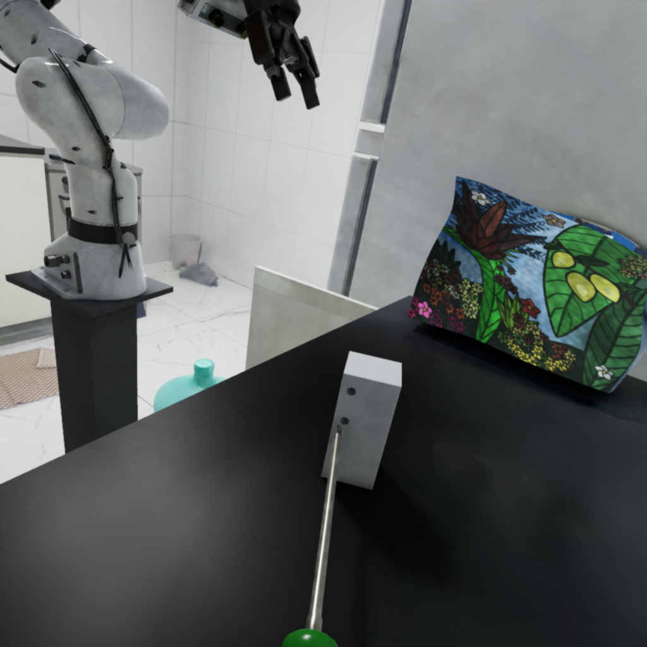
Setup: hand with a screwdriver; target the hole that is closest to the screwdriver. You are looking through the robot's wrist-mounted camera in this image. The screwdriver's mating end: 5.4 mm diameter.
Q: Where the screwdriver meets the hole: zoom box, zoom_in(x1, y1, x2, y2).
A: zoom_in(300, 370, 400, 470)
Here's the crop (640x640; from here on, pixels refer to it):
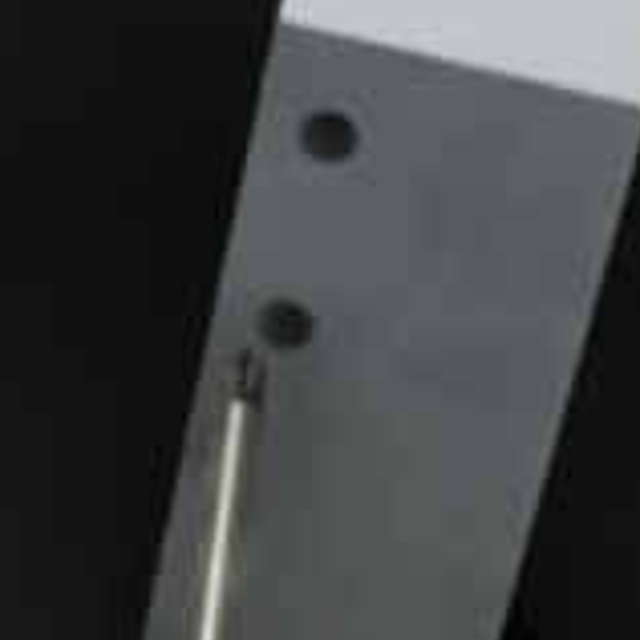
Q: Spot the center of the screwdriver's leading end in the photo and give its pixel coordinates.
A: (248, 352)
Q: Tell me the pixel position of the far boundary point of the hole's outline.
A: (279, 349)
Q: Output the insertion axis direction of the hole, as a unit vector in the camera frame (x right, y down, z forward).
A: [0.17, -0.37, 0.91]
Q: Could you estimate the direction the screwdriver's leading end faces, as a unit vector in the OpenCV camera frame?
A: [0.11, -0.38, 0.92]
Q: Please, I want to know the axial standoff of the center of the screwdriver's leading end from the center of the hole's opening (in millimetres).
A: 8.4 mm
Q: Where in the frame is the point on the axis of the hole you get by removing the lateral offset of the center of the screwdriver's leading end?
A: (275, 367)
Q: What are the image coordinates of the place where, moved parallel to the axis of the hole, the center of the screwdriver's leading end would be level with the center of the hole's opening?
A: (258, 310)
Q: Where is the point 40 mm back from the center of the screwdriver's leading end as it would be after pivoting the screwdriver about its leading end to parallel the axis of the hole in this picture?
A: (192, 584)
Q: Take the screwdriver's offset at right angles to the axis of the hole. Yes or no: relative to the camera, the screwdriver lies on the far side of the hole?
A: No
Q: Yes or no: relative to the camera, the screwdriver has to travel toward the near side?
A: No
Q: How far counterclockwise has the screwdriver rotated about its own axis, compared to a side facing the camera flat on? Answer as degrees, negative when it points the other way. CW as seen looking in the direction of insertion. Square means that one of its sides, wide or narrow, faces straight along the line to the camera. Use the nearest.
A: -10
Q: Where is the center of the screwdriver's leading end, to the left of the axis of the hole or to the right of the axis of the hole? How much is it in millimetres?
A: Left, 3.5 mm
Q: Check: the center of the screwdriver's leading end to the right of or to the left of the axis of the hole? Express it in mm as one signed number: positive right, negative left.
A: -3.5
